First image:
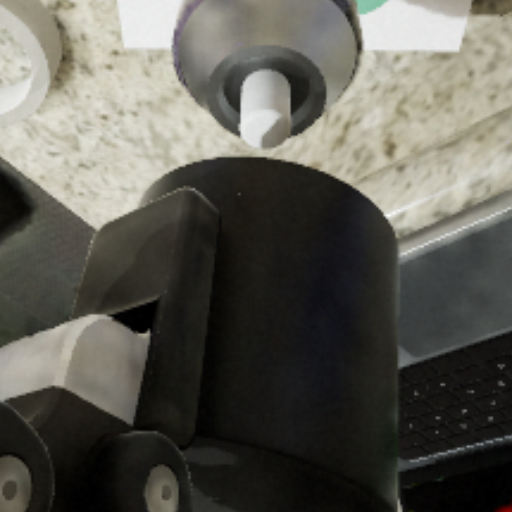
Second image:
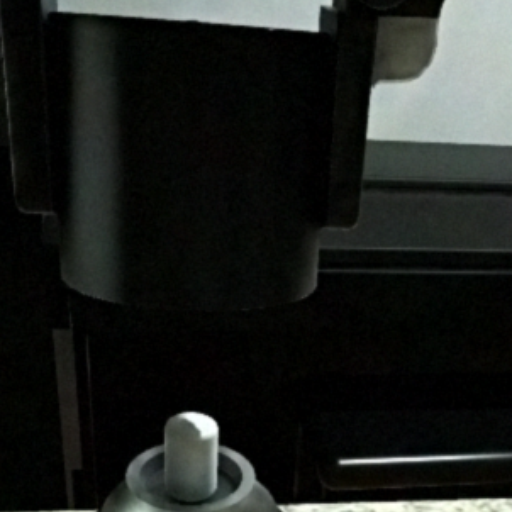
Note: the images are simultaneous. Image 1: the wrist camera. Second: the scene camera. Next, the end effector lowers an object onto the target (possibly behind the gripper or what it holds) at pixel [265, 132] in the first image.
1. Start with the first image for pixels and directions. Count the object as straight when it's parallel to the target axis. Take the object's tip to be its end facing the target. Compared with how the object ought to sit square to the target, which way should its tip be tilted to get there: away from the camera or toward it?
Away from the camera
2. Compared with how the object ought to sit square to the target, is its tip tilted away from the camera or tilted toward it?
Toward it
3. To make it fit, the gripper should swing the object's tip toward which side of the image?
Left
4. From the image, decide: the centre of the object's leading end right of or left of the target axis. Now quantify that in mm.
0 mm
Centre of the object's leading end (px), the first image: (262, 246)
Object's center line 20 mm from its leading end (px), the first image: (247, 338)
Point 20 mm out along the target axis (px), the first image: (264, 193)
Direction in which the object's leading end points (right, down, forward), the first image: [0.18, -0.73, 0.66]
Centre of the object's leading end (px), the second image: (191, 277)
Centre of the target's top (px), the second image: (191, 423)
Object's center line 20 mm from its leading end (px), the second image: (191, 175)
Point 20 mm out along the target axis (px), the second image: (191, 342)
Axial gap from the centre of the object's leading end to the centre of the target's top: 34 mm
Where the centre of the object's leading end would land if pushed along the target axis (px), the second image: (191, 422)
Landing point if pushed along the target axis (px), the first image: (264, 133)
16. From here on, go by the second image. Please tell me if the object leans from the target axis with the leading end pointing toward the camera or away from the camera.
Toward
